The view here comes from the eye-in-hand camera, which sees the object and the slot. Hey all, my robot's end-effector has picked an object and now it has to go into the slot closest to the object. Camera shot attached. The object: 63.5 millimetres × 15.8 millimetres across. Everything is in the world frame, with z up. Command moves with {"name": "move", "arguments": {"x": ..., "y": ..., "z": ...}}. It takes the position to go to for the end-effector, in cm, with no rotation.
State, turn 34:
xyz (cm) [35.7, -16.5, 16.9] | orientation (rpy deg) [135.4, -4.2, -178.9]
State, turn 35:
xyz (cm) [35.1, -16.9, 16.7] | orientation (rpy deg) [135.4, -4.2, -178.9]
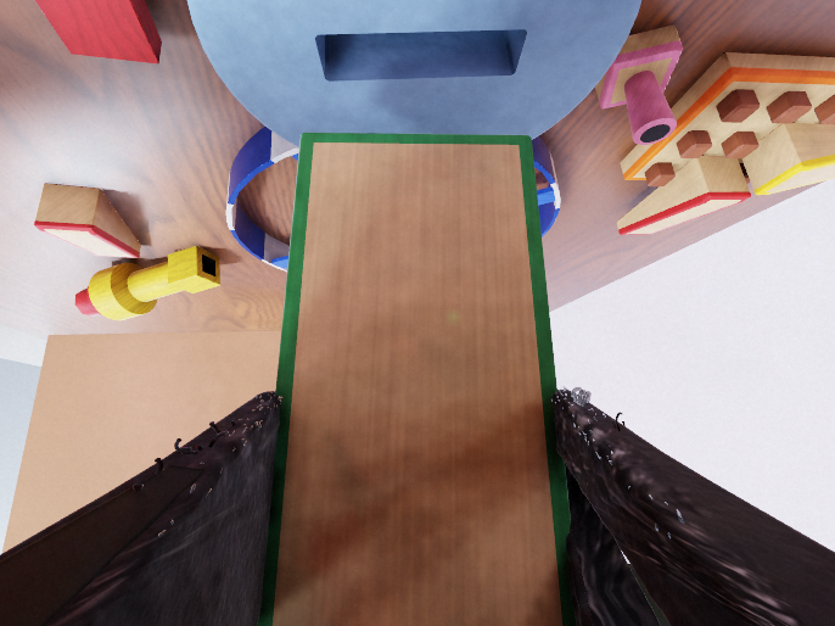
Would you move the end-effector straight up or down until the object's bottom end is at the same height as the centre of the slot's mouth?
{"name": "move", "arguments": {"x": 35.1, "y": -16.9, "z": 13.1}}
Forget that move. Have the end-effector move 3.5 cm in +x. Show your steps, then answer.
Now at [35.1, -16.9, 16.7]
Move by [3.5, 0.0, 0.0]
x: 35.1 + 3.5 = 38.6
y: -16.9 + 0.0 = -16.9
z: 16.7 + 0.0 = 16.7
Answer: {"name": "move", "arguments": {"x": 38.6, "y": -16.9, "z": 16.7}}
